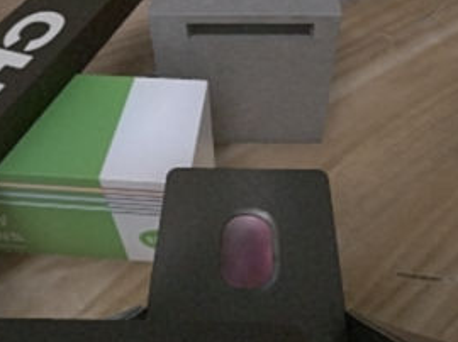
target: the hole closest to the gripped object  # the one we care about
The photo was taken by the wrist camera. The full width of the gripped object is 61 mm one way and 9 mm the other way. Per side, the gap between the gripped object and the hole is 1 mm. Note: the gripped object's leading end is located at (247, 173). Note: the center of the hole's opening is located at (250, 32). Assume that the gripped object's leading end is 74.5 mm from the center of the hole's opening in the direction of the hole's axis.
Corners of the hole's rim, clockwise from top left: (185, 23), (314, 23), (312, 40), (187, 40)
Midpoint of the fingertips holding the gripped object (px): (242, 320)
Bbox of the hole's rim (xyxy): [185, 23, 314, 40]
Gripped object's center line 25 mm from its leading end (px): (246, 239)
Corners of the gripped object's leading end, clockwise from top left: (169, 166), (325, 168), (322, 180), (172, 178)
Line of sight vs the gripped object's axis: 60.4°
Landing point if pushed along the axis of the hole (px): (249, 46)
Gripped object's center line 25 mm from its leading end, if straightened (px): (246, 237)
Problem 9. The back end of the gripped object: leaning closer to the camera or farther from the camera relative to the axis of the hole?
Farther
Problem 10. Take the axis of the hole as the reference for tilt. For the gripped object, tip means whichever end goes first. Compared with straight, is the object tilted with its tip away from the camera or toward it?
It's tilted with its tip toward the camera.
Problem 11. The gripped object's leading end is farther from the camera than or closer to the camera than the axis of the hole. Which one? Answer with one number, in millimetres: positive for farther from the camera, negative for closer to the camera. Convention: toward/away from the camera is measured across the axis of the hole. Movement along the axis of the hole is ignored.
+9.4
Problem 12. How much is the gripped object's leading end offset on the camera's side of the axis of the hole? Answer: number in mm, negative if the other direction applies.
-9.4
